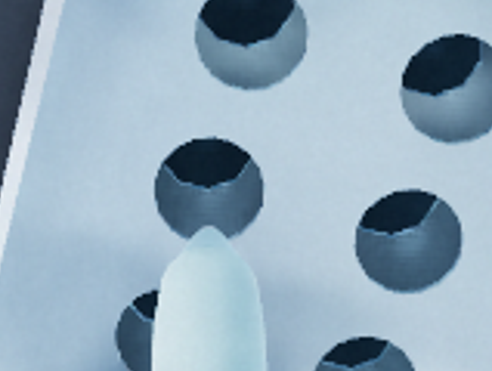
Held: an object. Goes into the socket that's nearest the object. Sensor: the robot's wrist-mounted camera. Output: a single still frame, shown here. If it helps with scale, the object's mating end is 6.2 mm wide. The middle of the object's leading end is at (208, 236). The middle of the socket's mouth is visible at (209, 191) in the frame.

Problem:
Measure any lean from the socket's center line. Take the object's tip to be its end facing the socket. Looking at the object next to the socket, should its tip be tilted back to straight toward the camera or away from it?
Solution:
Its tip should be tilted back away from the camera.

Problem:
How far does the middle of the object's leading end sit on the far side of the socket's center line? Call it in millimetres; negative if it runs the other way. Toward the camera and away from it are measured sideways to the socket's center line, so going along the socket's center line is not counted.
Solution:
+1.7

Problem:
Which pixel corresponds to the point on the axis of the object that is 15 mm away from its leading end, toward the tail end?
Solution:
(208, 295)

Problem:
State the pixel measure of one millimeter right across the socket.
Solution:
9.5

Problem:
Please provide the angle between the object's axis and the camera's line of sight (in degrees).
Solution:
22.1

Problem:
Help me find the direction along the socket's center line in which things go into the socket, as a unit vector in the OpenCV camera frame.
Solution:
[-0.03, -0.38, 0.92]

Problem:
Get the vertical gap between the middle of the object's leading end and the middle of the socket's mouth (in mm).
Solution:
11.1

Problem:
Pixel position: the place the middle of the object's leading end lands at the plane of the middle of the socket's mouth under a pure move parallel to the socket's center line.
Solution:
(208, 206)

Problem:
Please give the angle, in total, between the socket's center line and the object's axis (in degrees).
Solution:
5.5
